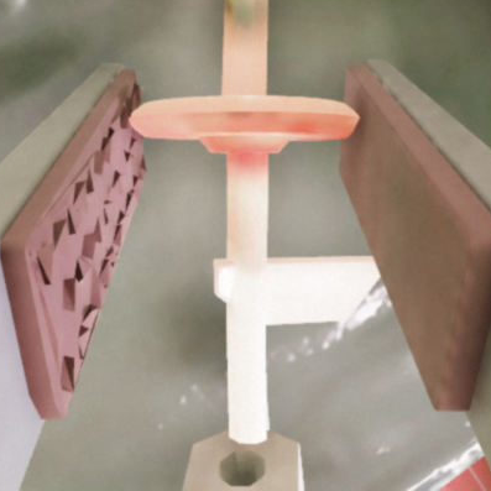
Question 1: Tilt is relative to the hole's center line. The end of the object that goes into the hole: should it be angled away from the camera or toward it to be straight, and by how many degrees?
Away from the camera, 14.7°
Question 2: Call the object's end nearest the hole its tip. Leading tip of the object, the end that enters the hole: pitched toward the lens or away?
Toward the lens
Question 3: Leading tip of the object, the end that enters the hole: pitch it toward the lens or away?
Away
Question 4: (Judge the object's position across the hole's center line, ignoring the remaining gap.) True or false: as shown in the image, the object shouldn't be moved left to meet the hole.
False
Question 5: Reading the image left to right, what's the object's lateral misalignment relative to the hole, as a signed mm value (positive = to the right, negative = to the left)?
+2 mm
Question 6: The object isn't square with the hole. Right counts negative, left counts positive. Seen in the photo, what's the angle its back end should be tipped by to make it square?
8.3°
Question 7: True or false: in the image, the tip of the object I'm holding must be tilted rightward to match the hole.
True
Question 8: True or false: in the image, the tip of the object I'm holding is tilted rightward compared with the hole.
False
